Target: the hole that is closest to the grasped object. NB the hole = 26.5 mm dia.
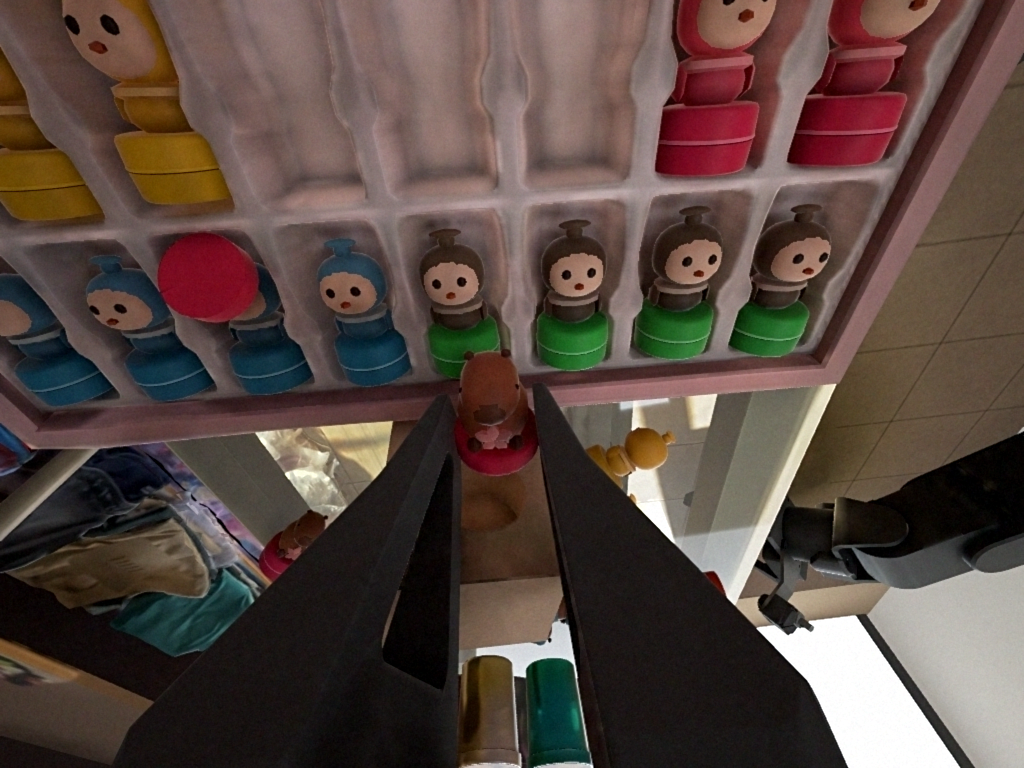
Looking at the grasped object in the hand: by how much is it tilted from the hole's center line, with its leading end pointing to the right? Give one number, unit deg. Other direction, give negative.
8

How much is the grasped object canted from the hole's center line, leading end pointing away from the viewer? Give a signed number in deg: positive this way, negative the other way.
11

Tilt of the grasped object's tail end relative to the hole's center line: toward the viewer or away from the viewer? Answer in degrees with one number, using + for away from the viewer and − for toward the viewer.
-11

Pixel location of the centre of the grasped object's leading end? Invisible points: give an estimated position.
(497, 438)

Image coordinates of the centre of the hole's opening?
(483, 492)

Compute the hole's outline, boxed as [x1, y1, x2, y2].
[439, 459, 526, 531]

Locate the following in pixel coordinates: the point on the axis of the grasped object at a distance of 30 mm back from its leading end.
(487, 359)

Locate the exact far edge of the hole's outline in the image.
(487, 459)

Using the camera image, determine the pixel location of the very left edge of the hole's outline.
(440, 488)

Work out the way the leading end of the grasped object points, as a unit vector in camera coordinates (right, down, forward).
[0.05, 0.67, 0.74]

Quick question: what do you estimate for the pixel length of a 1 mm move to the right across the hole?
3.3

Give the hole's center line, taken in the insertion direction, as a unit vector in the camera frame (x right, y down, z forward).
[-0.10, 0.80, 0.60]

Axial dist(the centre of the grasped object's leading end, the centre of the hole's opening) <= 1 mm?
No

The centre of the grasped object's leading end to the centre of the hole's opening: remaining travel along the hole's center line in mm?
23 mm

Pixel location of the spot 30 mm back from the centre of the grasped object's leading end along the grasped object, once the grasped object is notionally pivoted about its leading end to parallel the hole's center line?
(507, 344)

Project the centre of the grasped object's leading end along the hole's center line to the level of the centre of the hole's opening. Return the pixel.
(491, 492)
